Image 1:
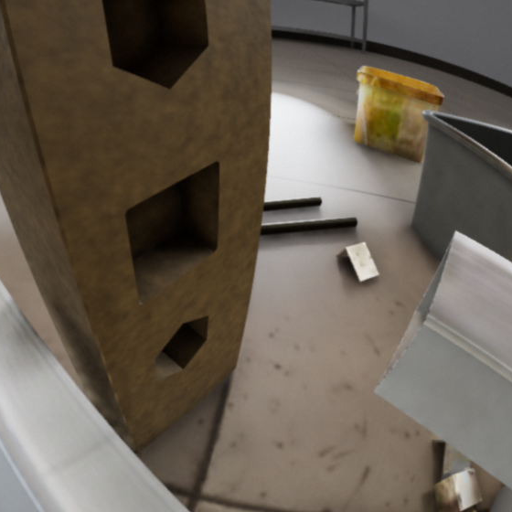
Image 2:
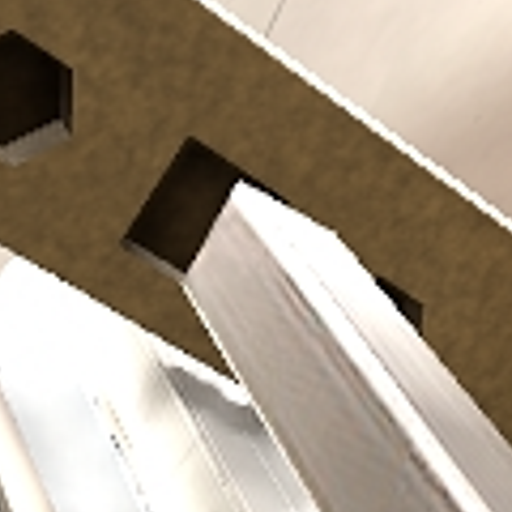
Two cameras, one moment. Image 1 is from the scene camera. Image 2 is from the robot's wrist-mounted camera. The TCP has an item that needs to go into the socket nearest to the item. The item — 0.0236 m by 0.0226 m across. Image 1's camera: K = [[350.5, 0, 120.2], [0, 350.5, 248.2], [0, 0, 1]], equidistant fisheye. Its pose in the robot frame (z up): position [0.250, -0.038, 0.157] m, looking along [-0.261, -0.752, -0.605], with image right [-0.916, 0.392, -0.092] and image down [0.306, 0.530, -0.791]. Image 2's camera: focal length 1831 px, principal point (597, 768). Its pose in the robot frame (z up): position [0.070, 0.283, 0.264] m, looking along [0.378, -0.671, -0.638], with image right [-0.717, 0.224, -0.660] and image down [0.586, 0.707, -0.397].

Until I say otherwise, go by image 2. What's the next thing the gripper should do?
Roll the item 4.7° clockwise, as seen from its back end. Shift the item 10.2 mm down in the image. Then slide it straight in.
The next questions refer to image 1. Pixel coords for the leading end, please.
(419, 313)
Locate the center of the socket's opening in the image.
(180, 233)
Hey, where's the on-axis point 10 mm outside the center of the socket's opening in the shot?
(212, 252)
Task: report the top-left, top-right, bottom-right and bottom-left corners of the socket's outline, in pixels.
(124, 211), (219, 159), (217, 249), (139, 306)
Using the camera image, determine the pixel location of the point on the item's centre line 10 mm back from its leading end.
(462, 340)
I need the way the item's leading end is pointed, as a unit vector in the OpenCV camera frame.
[-0.59, -0.42, 0.68]
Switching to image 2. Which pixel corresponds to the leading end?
(259, 260)
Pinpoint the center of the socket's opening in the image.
(206, 224)
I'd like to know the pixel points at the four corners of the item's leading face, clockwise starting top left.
(238, 180), (337, 235), (279, 337), (180, 286)
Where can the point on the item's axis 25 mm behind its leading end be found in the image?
(290, 304)
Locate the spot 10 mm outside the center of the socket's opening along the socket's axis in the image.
(216, 238)
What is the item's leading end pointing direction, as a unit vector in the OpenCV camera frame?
[-0.37, -0.54, 0.76]
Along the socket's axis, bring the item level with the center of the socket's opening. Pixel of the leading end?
(196, 179)
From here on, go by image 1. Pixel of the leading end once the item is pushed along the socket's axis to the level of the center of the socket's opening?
(199, 195)
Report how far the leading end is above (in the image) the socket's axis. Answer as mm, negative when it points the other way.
10.2
